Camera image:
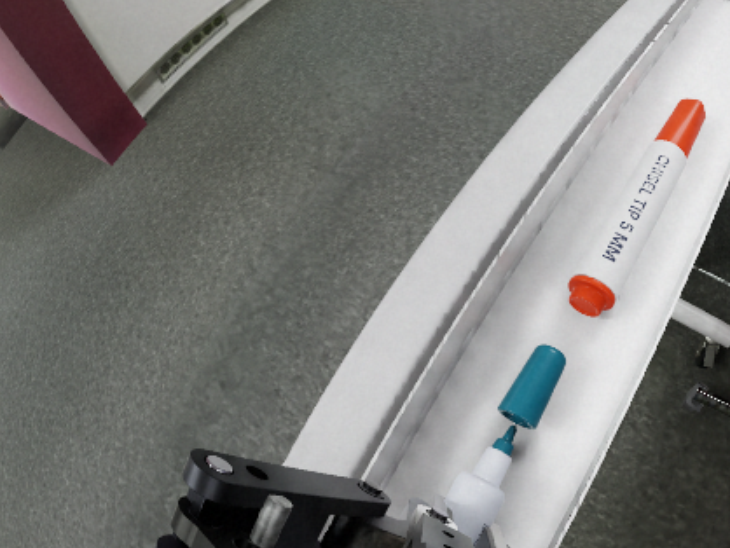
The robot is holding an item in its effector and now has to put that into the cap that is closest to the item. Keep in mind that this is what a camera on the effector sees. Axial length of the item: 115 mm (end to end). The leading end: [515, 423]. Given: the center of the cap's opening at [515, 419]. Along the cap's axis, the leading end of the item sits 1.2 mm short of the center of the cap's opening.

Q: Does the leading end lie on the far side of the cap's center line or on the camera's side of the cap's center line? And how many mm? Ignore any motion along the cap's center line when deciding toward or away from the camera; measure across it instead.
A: Can't tell exactly from this view: somewhere between 6.0 mm to the camera's side and 10.0 mm to the far side. I'd look again from closer, or from another side.

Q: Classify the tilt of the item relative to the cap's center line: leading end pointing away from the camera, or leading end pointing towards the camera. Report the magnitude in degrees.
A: 2° away

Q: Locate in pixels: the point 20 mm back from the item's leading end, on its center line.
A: [489, 472]

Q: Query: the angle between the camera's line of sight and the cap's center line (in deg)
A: 80

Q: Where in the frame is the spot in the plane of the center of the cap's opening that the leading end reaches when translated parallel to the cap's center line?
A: [517, 420]
